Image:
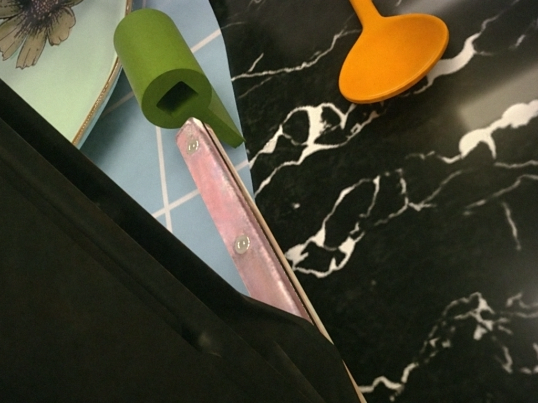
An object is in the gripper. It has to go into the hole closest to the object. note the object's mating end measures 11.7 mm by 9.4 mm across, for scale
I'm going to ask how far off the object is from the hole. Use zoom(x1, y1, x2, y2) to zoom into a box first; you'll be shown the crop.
zoom(80, 60, 230, 210)
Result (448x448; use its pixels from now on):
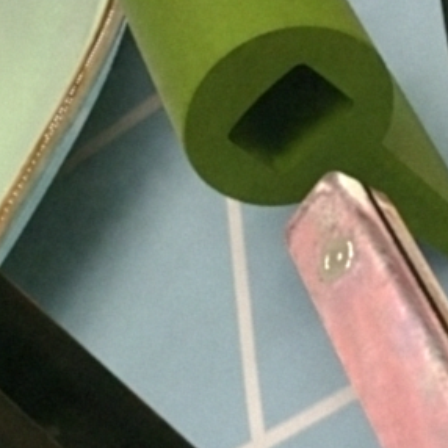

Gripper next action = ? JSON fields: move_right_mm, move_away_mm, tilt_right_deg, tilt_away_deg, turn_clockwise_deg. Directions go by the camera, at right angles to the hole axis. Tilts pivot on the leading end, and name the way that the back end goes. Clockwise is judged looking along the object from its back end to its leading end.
{"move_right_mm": 0.7, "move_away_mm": 0.3, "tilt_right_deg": 0, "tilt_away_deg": 0, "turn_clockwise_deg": 9}

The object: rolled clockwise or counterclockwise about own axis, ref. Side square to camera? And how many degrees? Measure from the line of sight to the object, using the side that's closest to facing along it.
Counterclockwise, 31°
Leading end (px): (330, 207)
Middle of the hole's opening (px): (291, 119)
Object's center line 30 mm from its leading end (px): (417, 372)
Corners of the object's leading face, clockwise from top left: (329, 161), (383, 187), (332, 251), (276, 227)
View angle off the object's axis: 42°
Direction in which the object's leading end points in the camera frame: [-0.40, -0.68, 0.61]
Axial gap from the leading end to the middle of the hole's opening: 18.2 mm
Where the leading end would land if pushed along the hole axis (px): (286, 120)
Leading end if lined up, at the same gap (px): (336, 206)
